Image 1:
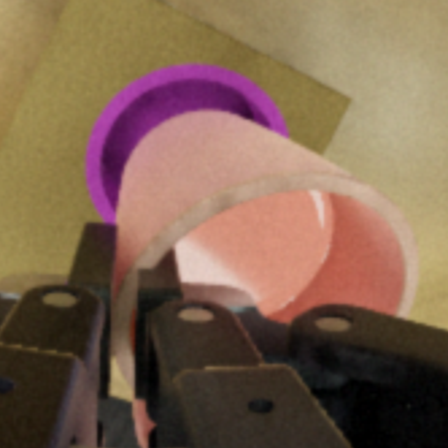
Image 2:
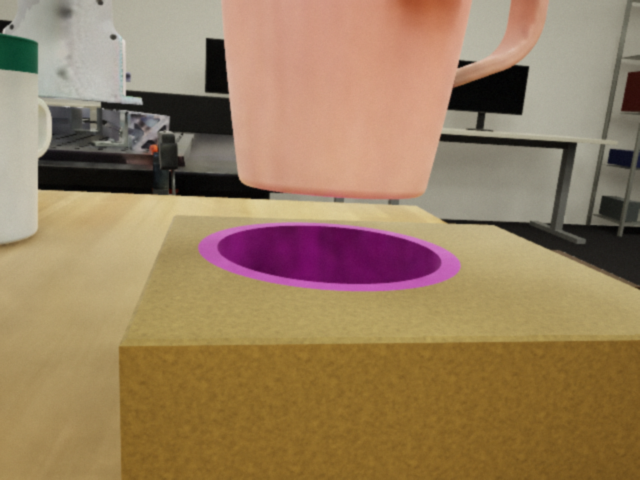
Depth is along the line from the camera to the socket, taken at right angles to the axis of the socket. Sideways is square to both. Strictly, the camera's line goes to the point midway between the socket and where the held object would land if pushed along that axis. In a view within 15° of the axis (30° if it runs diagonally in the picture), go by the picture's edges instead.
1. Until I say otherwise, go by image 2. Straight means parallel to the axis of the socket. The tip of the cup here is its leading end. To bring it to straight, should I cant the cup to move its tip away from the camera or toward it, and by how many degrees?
Tip away from the camera, 3°
